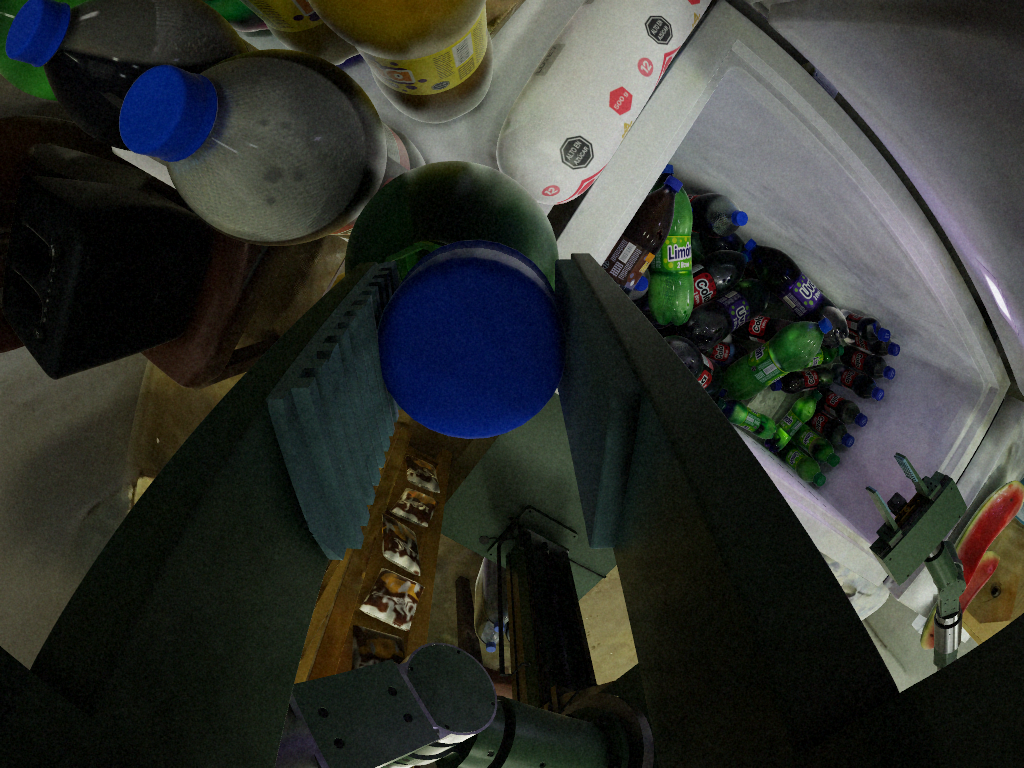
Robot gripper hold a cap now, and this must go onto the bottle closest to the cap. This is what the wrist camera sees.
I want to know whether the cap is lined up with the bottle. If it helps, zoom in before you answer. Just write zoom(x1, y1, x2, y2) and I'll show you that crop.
zoom(240, 120, 610, 490)
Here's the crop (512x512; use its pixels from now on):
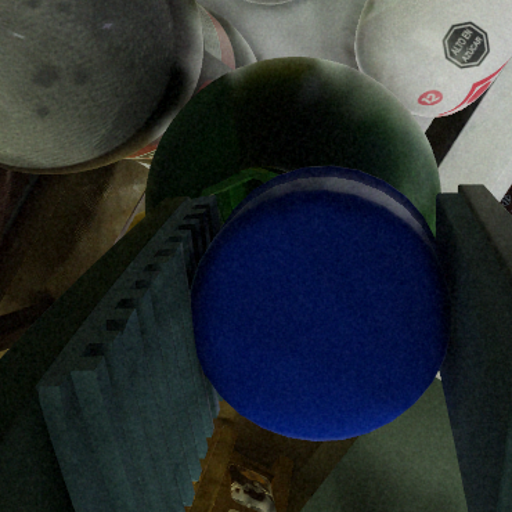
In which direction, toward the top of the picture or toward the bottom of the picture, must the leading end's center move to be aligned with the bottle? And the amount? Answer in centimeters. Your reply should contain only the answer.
up, 0.25 cm
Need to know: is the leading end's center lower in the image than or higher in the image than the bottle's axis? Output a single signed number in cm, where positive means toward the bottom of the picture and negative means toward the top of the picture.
+0.25
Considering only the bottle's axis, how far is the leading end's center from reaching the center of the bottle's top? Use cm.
Can't tell exactly from nearly end-on: roughly 2.70 to 4.00 cm. A side view would help.
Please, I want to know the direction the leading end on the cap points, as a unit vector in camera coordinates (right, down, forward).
[-0.03, -0.39, 0.92]
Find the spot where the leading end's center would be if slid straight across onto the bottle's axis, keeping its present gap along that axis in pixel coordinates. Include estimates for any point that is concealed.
[212, 266]
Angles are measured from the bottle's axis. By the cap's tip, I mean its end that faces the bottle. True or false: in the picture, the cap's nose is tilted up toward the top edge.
True
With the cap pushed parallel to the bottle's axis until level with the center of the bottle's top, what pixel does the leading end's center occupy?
[332, 248]
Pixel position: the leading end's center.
[325, 282]
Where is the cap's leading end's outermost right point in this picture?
[442, 282]
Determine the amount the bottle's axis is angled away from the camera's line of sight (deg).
11°
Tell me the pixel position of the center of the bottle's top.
[251, 236]
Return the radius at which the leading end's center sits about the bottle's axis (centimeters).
1.56 cm
